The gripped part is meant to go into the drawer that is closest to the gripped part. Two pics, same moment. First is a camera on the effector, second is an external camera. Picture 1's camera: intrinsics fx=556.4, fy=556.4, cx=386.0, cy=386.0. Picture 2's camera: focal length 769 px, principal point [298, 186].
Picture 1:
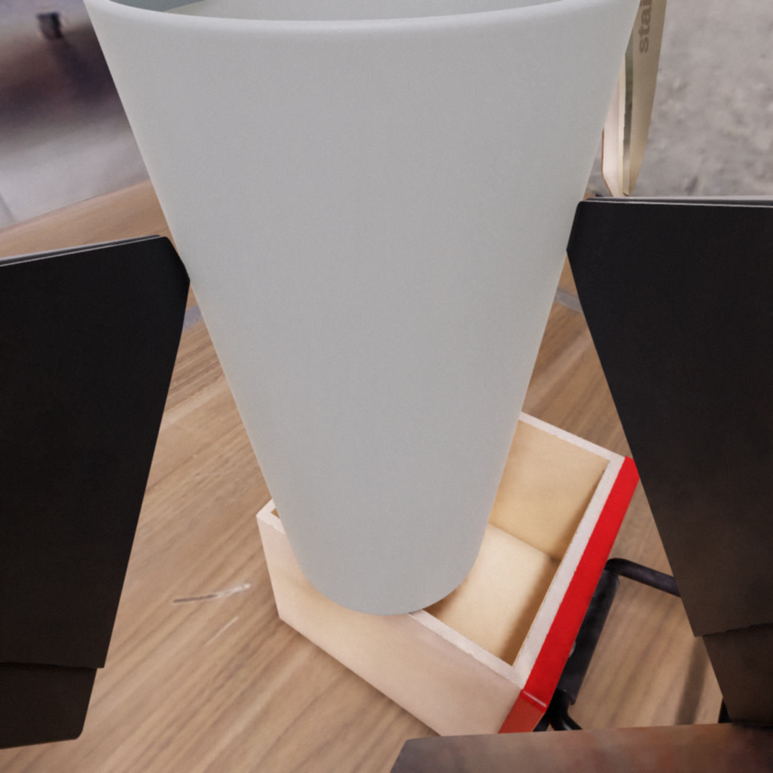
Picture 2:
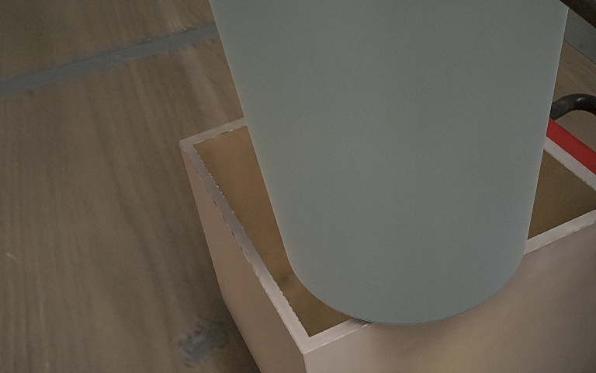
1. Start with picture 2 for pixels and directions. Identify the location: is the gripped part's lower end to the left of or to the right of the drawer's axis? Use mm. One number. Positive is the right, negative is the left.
5.8
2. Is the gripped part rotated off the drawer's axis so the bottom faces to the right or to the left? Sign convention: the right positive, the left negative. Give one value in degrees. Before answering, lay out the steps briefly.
Bottom at [403, 230]
50 mm back along its center line: [394, 98]
If it were straight, that would be at [396, 92]
The difference has a component of 2.8 px to the left
At about 3.88 px/mm, that's 2.8 / 3.88 = 0.7 mm
Its top leans asin(0.7 / 50) = 1° that way, so its bottom points to the right
=> 1
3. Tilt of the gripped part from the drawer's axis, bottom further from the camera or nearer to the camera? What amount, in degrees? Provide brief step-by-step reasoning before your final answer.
Bottom at [403, 230]
50 mm back along its center line: [394, 98]
If it were straight, that would be at [396, 92]
The difference has a component of 6.1 px nearer to the camera
At about 2.16 px/mm, that's 6.1 / 2.16 = 2.8 mm
Its top leans asin(2.8 / 50) = 3° that way, so its bottom points further from the camera
=> further, 3°
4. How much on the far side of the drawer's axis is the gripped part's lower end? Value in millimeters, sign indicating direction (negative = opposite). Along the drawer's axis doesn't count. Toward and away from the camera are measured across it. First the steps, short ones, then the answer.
Picture 2: bottom at [403, 230], drawer at [381, 171]
Picture 1: bottom at [386, 523], drawer at [449, 485]
Let g be the gap along the axis, d the offset away from picture 2's camera, and s the offset to the right in picture 2
s ≈ 5.8 mm
In picture 2 it looks -18.2 mm out along the axis: 0.77 g + 0.64 d - 0.01 s = -18.2
In picture 1 it looks -20.7 mm across the axis (right is positive): 0.74 d + 0.67 s = -20.7
Solving: g = 4.1 mm, d = -33.2 mm
=> -33.2
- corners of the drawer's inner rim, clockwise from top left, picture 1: [408, 369], [610, 460], [513, 669], [269, 512]
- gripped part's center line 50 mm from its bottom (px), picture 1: [382, 436]
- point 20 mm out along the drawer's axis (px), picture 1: [455, 454]
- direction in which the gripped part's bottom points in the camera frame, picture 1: [0.02, 0.72, 0.70]
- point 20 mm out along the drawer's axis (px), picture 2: [378, 123]
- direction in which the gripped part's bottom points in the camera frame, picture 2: [0.14, 0.72, 0.68]
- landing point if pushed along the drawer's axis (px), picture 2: [403, 239]
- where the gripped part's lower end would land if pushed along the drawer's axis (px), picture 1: [385, 528]
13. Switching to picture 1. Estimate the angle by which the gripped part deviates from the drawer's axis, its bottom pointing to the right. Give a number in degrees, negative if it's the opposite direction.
3
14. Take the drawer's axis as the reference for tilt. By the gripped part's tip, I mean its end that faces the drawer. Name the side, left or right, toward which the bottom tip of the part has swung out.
right
